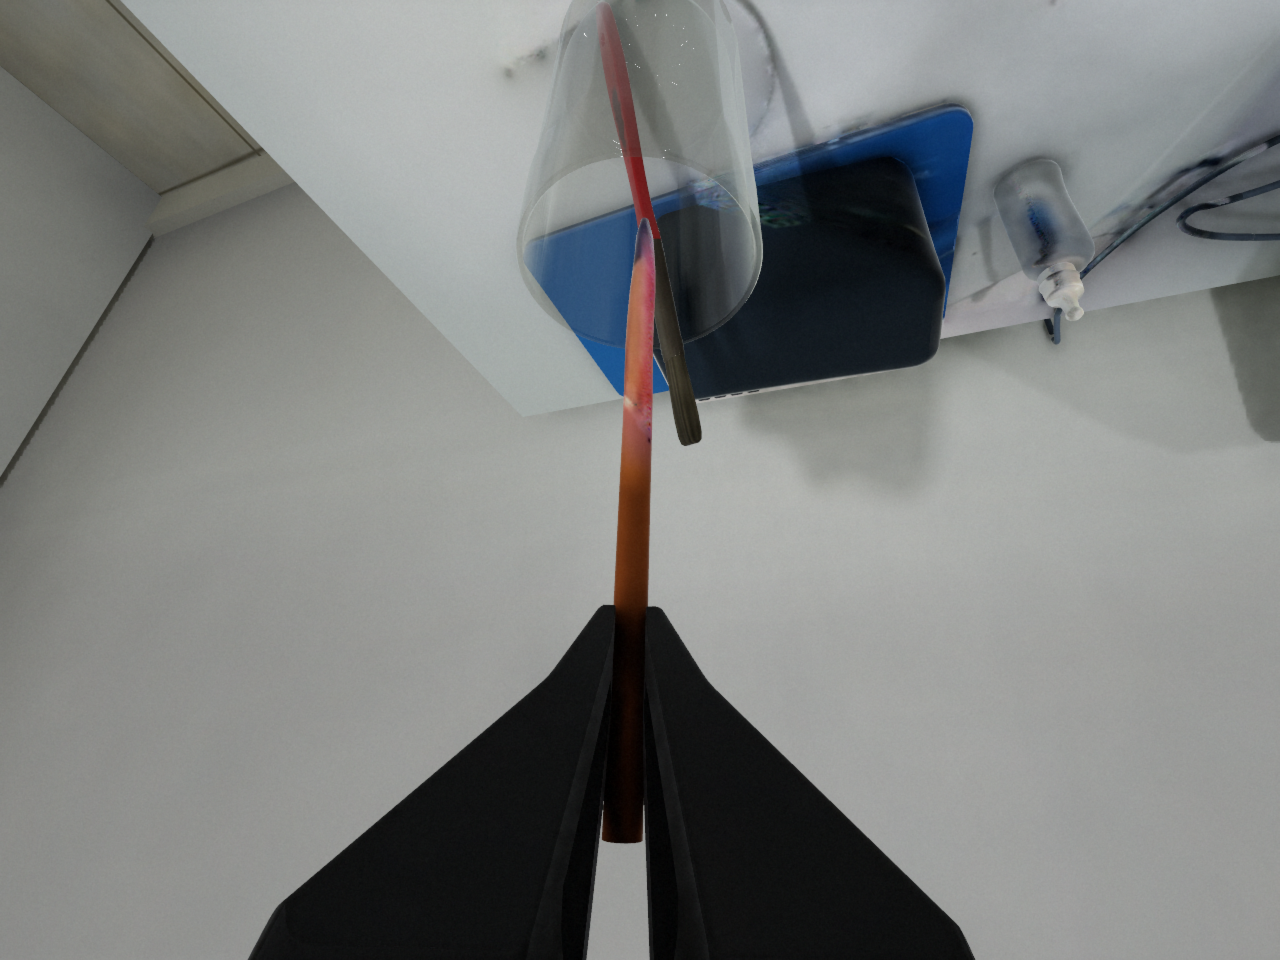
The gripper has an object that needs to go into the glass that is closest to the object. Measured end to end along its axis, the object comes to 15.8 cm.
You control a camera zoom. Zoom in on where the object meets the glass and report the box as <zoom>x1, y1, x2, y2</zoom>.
<zoom>390, 0, 940, 550</zoom>
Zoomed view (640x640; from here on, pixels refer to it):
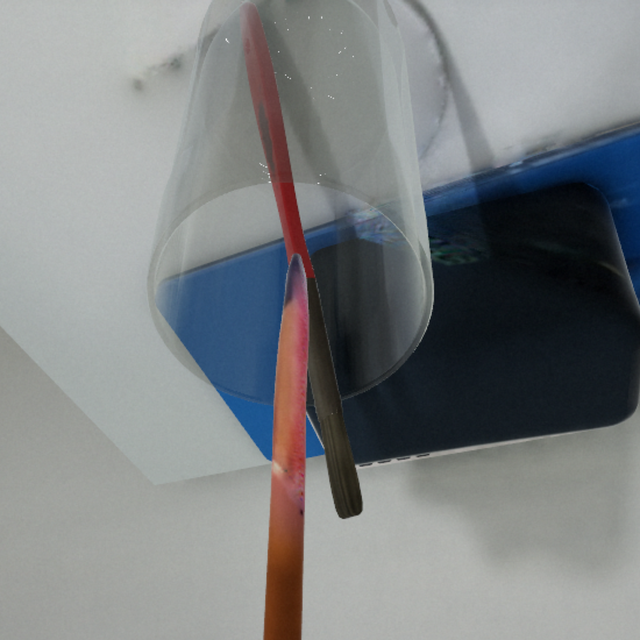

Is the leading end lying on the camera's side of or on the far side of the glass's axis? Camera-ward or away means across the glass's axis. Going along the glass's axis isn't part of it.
Camera's side

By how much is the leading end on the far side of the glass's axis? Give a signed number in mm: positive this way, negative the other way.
-22.5

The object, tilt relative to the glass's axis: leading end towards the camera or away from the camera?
Towards

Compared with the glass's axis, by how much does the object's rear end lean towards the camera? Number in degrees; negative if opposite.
-2
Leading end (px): (296, 255)
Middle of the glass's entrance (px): (289, 314)
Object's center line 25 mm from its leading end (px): (293, 328)
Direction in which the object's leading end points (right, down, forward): [0.03, -0.91, 0.42]
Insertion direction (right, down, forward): [0.03, -0.89, 0.45]
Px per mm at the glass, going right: 3.4
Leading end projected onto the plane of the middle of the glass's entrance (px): (296, 246)
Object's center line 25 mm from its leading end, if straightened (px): (293, 325)
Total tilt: 2 degrees
